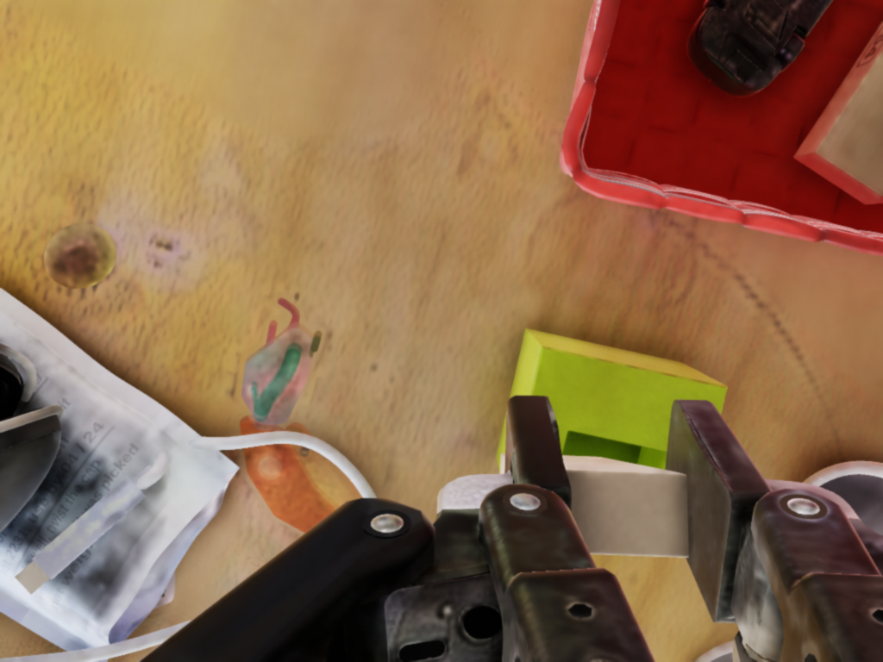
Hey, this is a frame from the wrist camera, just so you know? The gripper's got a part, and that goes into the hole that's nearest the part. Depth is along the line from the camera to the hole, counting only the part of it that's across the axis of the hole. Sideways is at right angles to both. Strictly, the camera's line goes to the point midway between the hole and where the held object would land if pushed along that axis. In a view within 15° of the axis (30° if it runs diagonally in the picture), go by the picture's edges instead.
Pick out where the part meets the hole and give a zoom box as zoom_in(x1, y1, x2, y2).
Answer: zoom_in(390, 232, 820, 662)
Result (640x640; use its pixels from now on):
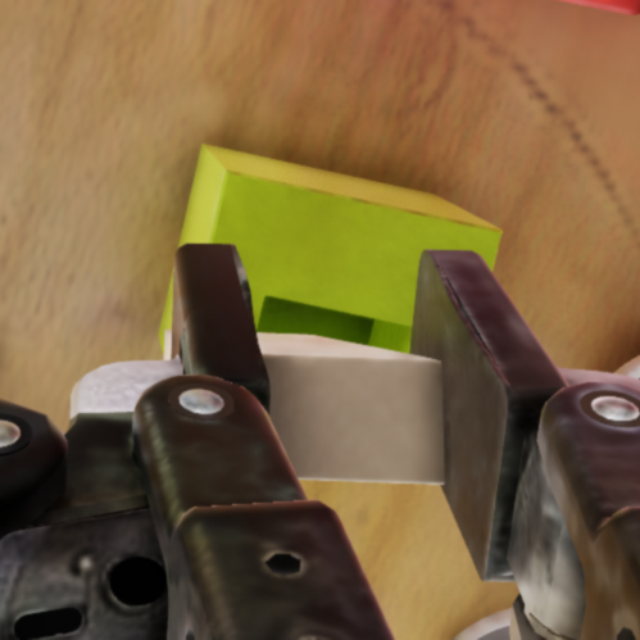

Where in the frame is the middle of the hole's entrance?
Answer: [331, 355]

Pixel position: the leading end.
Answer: [238, 373]

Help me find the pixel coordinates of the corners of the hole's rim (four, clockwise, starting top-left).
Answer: [264, 294], [418, 328], [396, 414], [244, 381]

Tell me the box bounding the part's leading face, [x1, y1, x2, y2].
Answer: [161, 328, 314, 418]

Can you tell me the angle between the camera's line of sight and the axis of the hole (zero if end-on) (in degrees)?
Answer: 17.3

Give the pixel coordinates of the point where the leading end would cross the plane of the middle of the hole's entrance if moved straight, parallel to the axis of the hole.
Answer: [234, 364]

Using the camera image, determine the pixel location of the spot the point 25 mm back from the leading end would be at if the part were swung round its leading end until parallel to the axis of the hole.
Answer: [257, 417]

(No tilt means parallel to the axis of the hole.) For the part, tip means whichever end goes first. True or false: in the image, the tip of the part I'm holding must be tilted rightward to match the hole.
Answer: True

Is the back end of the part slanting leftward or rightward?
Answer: It slants rightward.

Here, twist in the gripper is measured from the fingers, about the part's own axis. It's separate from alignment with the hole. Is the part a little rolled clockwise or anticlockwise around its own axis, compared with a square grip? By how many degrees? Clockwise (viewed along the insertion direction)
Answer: 1.1° clockwise

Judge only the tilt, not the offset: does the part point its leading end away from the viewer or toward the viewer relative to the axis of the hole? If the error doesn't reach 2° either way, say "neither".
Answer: away

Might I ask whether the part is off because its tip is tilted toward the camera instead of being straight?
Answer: No

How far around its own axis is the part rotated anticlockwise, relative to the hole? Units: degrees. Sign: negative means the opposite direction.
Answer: 9.9

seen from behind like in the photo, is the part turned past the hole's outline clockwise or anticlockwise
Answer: anticlockwise

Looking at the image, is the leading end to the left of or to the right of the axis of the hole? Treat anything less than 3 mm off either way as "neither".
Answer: left

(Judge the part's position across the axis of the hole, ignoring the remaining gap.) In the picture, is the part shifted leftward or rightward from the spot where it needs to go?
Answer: It's shifted leftward.
